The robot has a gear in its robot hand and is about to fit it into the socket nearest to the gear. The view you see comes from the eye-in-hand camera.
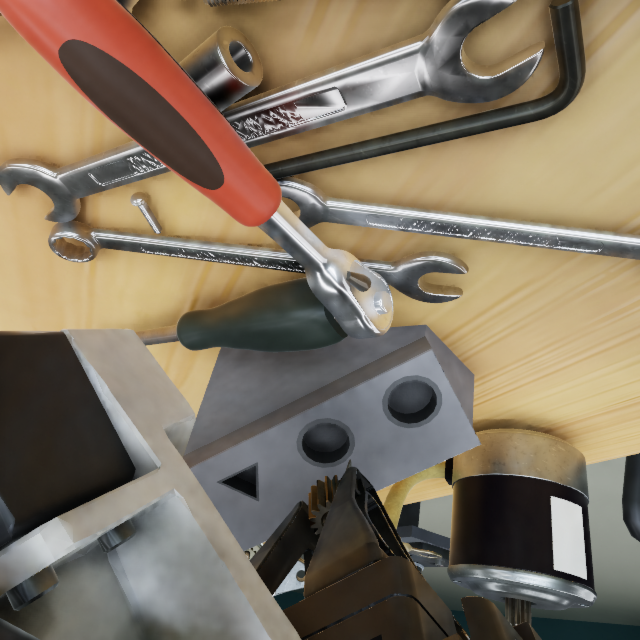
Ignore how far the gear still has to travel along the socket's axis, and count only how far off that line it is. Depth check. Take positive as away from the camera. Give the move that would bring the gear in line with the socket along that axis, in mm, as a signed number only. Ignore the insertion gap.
-2.8

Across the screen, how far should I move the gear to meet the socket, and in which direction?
1.9 mm to the left

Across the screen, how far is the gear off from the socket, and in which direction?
1.9 mm to the right
